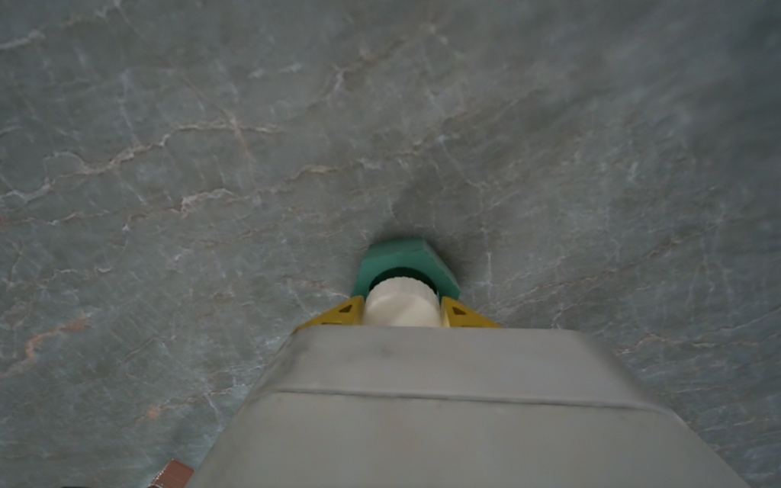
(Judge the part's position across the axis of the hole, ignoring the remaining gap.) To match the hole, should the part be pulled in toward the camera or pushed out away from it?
Pulled in
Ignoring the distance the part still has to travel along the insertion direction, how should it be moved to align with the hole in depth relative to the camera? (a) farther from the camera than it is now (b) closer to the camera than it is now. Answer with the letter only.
b
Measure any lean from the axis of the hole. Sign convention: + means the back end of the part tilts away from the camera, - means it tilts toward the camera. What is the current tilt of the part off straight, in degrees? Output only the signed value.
+4
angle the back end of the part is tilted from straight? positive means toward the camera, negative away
-4°
